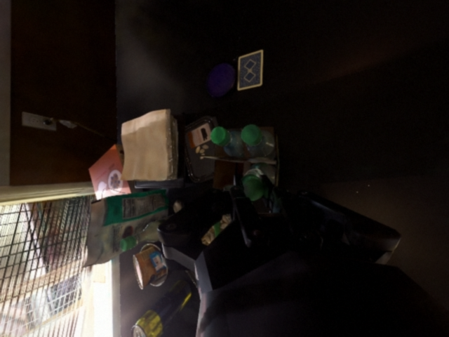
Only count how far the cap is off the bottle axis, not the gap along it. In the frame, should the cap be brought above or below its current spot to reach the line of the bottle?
Above
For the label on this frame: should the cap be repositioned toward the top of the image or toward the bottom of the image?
Top
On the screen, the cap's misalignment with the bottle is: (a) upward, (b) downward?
(b) downward
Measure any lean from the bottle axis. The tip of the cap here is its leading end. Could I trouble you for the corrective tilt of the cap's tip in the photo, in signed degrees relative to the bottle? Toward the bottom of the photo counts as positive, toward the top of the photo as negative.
+15.7°
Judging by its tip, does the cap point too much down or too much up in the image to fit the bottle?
up
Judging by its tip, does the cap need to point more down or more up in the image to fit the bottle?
down
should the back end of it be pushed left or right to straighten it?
left
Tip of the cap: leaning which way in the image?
Left
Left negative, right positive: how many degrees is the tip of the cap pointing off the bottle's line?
-23.0°
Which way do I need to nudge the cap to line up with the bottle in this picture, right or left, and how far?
Left, 2.4 mm
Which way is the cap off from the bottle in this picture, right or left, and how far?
Right, 2.4 mm
